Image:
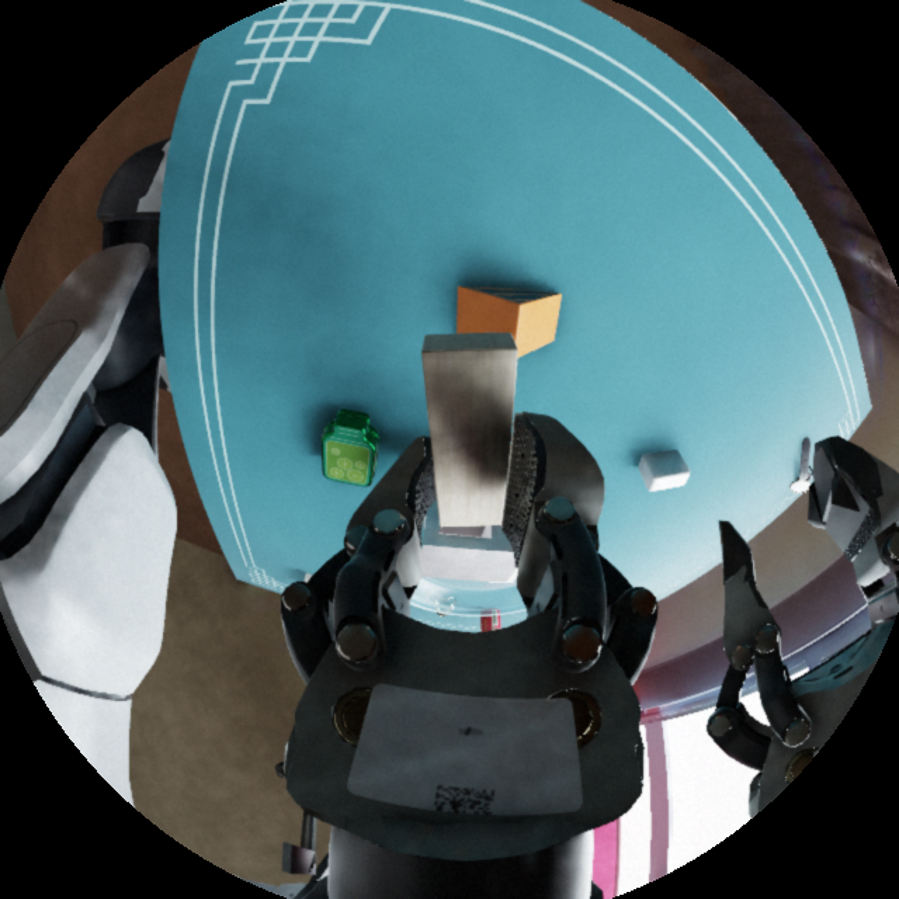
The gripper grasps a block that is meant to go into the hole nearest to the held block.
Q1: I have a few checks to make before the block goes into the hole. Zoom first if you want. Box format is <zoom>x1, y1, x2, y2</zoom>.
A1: <zoom>310, 300, 630, 620</zoom>
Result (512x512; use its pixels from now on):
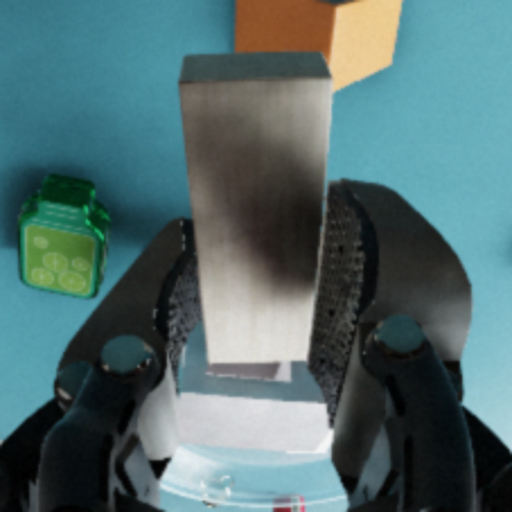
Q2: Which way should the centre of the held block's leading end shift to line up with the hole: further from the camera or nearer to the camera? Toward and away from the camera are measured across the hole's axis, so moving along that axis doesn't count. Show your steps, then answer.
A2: Leading end at [256, 343], hole at [249, 360]
Gap along the axis ≈ 25.9 mm
Pushed straight in, it lands at [241, 385]
Its miss has a component of 26.3 px nearer to the camera
Scale that way ≈ 2.33 px/mm
Offset = 26.3 / 2.33 = 11.3 mm
So: further
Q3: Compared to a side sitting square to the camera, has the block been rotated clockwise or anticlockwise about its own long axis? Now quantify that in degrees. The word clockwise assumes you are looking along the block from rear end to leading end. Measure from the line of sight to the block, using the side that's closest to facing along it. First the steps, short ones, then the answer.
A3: Across its leading end, its midline runs from [208, 345] to [304, 342]
Square to the camera, that would run from [208, 343] to [304, 343]
So it's rolled about 2° anticlockwise
So: anticlockwise, 2°
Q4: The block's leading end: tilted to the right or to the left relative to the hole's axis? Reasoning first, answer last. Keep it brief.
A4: Leading end at [256, 343]
50 mm back along its center line: [256, 219]
If it were straight, that would be at [297, 226]
The difference has a component of 41.5 px to the left
At about 4.1 px/mm, that's 41.5 / 4.1 = 10.1 mm
Its rear end leans asin(10.1 / 50) = 12° that way, so its leading end points to the right
So: right
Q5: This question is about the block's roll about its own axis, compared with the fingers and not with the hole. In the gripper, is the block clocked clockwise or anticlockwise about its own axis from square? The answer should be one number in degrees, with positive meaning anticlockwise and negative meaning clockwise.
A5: 2
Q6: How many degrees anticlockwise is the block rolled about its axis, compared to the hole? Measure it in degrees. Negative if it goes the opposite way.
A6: 1
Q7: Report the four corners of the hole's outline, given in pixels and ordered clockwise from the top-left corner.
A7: [207, 338], [289, 346], [291, 382], [206, 374]
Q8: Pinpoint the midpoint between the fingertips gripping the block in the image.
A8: [257, 228]
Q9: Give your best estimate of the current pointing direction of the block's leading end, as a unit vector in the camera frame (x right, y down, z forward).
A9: [0.05, 0.75, 0.66]
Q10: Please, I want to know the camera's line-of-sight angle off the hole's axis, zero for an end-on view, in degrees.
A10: 35°
